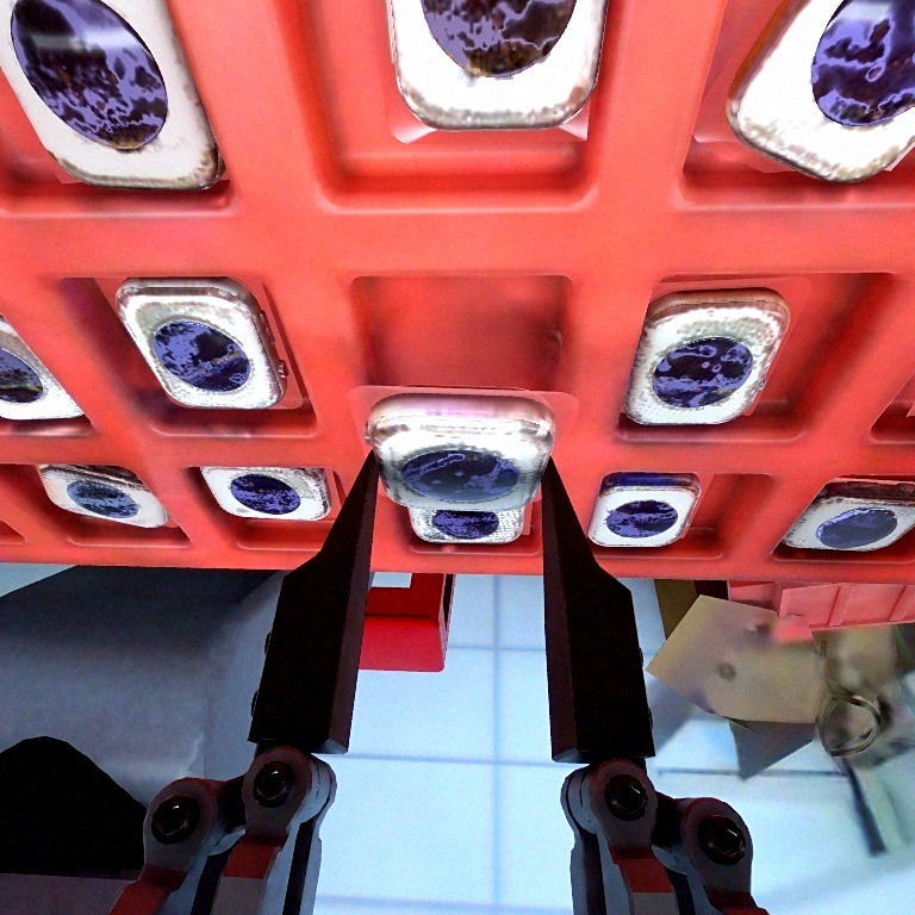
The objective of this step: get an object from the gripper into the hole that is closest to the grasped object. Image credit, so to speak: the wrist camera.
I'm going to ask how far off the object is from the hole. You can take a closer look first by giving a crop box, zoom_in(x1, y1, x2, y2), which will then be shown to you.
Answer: zoom_in(170, 60, 700, 590)
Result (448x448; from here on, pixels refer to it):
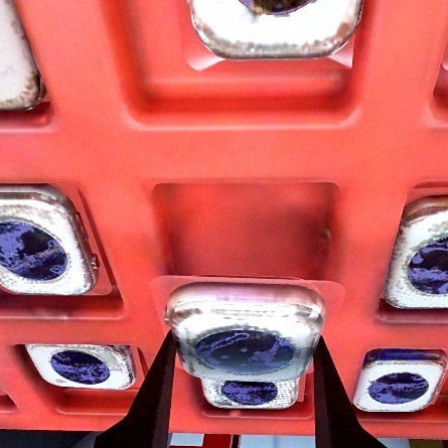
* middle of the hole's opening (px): (247, 260)
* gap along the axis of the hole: 31 mm
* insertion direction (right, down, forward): [0.04, -0.78, 0.63]
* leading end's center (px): (246, 320)
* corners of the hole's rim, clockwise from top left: (139, 182), (350, 178), (329, 319), (173, 319)
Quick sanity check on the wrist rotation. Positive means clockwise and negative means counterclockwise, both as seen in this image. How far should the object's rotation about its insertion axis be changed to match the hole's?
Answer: -3.7°
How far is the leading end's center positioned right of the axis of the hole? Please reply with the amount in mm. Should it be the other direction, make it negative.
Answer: 1
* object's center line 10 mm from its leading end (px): (245, 353)
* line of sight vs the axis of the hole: 41.5 degrees
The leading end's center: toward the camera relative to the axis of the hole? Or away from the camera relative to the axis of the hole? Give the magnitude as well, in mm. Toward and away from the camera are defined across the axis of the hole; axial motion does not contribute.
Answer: 6 mm toward
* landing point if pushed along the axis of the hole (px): (250, 246)
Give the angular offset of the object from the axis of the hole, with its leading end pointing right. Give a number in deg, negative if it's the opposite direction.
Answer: -0.8
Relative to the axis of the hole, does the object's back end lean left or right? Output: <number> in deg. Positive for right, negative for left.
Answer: 0.8
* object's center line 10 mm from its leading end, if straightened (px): (244, 349)
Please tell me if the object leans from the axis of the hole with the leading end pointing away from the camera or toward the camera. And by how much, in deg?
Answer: 11.3 degrees toward
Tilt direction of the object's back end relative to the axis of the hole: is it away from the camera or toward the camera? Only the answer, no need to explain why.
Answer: away
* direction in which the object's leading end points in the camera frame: [0.03, -0.88, 0.47]
